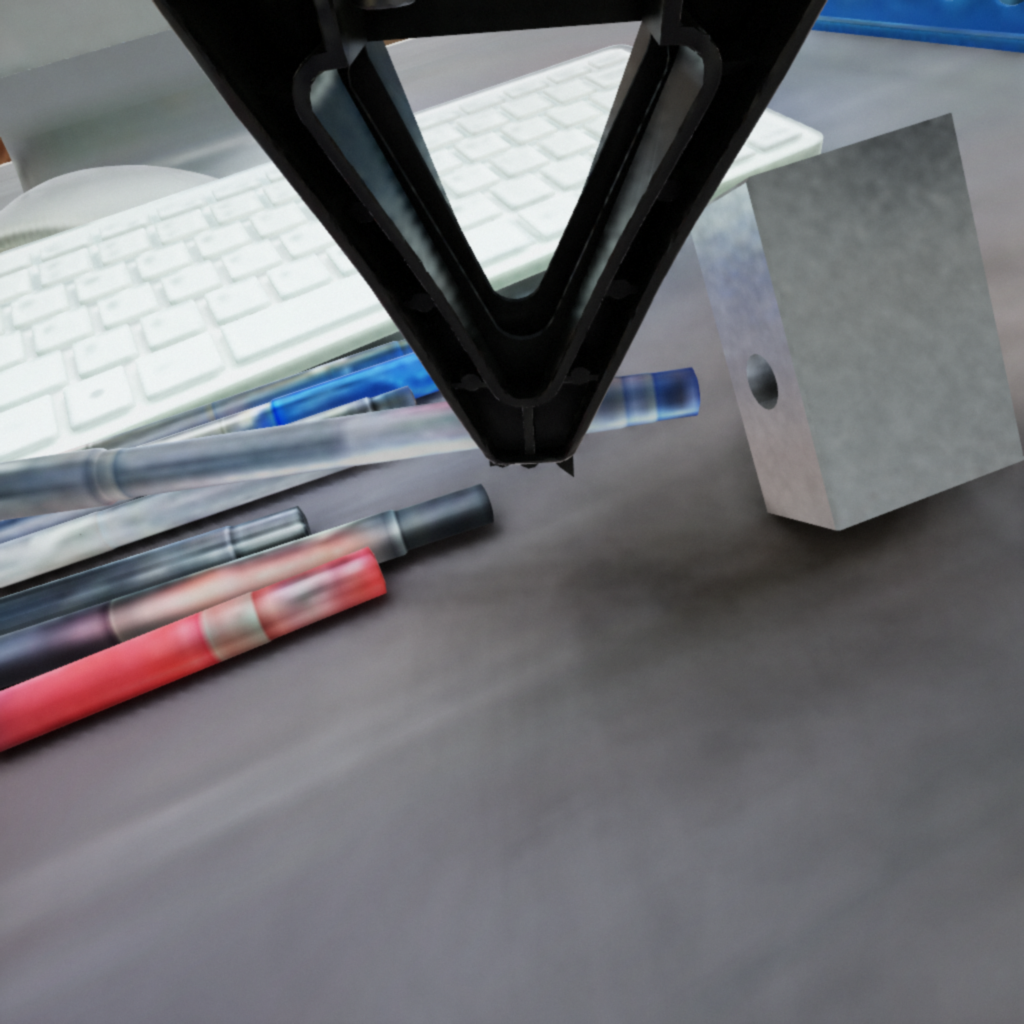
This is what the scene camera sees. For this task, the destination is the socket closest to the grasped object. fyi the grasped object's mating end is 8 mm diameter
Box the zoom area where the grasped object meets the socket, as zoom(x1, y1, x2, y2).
zoom(600, 250, 840, 490)
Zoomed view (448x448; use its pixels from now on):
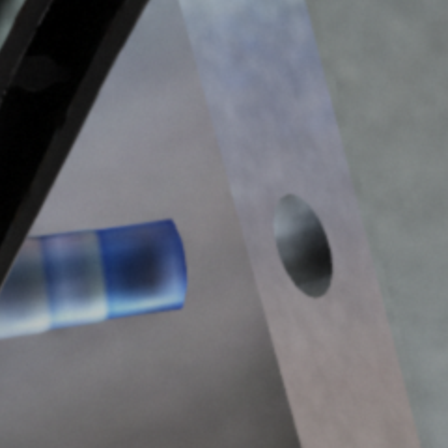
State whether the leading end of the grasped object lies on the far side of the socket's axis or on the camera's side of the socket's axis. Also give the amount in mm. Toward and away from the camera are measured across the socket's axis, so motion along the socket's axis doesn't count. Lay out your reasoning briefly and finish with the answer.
Leading end at [182, 263], socket at [302, 246]
Gap along the axis ≈ 11.4 mm
Pushed straight in, it lands at [303, 220]
Its miss has a component of 9.7 px towards the camera
Scale that way ≈ 5.55 px/mm
Offset = 9.7 / 5.55 = 1.7 mm
Answer: Camera's side, 1.7 mm
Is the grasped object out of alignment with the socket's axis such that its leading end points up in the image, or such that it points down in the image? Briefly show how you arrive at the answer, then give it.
Leading end at [182, 263]
10 mm back along its center line: [62, 280]
If it were straight, that would be at [73, 301]
The difference has a component of 23.8 px up in the image
At about 11.95 px/mm, that's 23.8 / 11.95 = 2.0 mm
Its rear end leans asin(2.0 / 10) = 12° that way, so its leading end points down in the image
Answer: Down
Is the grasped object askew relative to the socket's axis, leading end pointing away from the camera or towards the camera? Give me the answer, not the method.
Towards
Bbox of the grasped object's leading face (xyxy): [174, 218, 190, 307]
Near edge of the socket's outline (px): [327, 238]
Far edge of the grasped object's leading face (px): [176, 267]
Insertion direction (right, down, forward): [0.93, -0.34, 0.12]
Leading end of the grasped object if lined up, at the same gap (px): [182, 288]
